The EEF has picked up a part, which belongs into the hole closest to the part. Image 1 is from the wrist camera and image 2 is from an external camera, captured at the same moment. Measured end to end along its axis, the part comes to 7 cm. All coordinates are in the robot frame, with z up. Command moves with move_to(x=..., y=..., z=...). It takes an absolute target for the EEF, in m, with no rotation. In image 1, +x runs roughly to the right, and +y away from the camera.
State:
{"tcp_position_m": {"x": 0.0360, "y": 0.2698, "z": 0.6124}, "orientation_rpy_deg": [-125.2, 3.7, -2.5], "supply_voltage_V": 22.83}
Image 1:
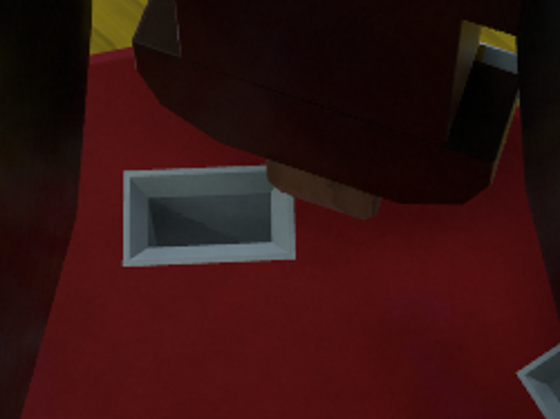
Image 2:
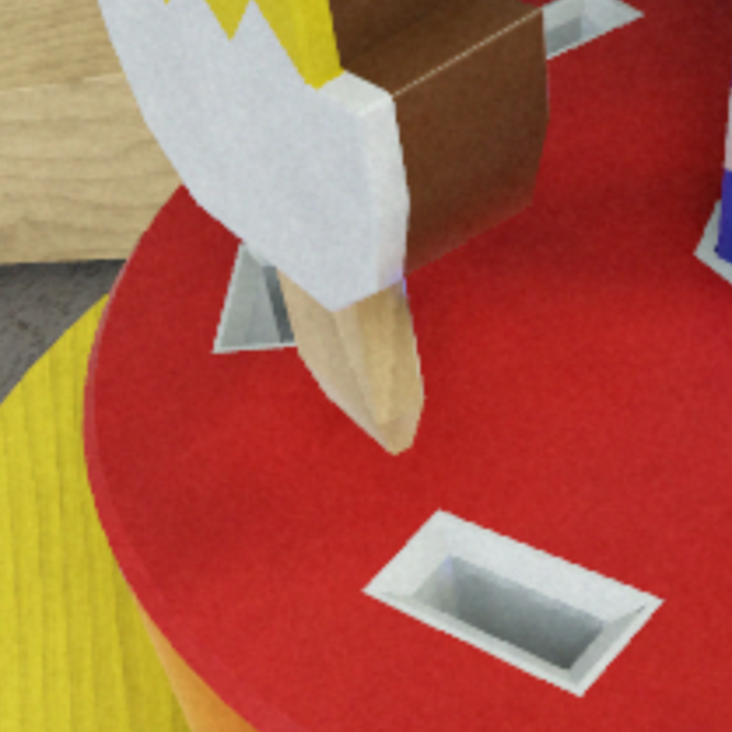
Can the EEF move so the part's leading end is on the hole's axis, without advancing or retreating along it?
move_to(x=0.0264, y=0.2720, z=0.6124)
